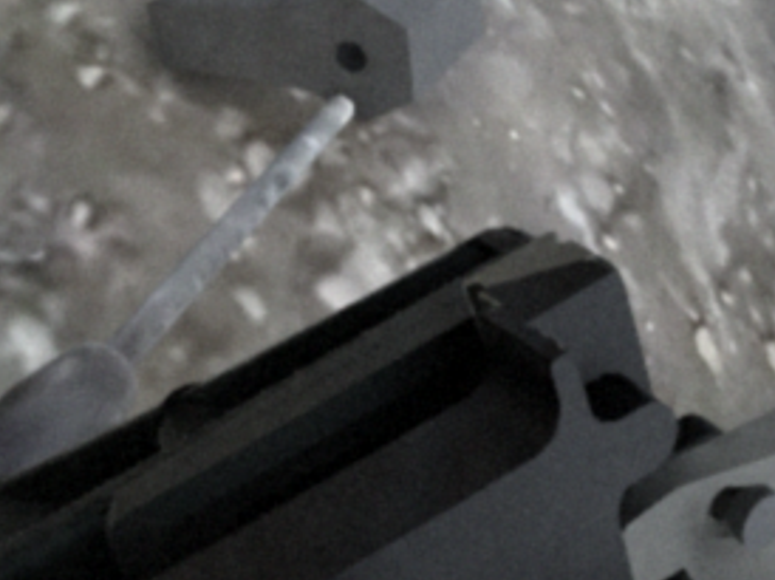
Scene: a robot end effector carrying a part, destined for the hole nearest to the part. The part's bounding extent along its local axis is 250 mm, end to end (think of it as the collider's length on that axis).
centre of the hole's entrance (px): [350, 57]
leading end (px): [341, 107]
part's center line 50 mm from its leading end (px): [274, 179]
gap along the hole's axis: 9.9 mm

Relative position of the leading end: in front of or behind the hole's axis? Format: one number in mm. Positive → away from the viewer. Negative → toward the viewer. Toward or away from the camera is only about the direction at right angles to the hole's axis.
8.6

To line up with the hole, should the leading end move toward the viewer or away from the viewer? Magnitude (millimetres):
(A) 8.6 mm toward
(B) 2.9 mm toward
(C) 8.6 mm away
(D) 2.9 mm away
A

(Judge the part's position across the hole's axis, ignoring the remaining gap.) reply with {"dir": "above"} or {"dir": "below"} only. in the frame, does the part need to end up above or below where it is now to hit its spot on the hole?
{"dir": "above"}

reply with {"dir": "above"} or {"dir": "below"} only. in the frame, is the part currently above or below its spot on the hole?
{"dir": "below"}

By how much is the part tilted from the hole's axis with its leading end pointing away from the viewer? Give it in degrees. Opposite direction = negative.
8

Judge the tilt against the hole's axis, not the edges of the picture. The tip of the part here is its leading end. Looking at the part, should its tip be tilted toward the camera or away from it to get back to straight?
toward
